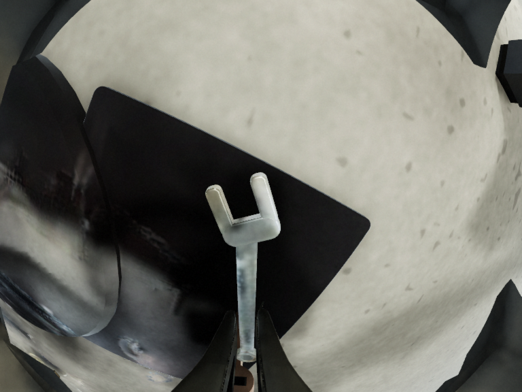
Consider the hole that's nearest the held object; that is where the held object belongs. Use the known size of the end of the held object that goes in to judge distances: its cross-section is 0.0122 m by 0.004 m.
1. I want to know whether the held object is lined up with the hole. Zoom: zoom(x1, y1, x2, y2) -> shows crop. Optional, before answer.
zoom(180, 292, 280, 392)
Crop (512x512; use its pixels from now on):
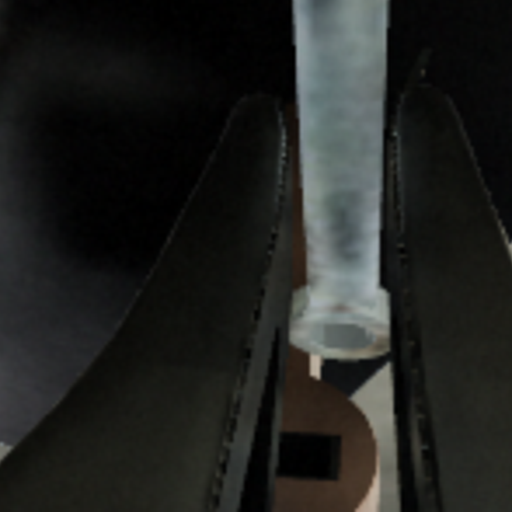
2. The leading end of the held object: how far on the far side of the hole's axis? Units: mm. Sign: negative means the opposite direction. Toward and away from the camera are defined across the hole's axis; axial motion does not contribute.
9
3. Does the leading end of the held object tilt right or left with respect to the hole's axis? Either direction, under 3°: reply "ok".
ok
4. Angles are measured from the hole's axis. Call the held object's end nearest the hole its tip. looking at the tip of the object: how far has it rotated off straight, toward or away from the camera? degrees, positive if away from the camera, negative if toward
+5°
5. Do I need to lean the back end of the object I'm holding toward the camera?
No.
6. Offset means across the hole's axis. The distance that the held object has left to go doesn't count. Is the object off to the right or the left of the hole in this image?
The right
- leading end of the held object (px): (344, 344)
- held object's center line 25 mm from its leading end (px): (342, 239)
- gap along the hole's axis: 11 mm
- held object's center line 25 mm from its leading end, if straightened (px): (343, 221)
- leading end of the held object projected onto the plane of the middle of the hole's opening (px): (344, 389)
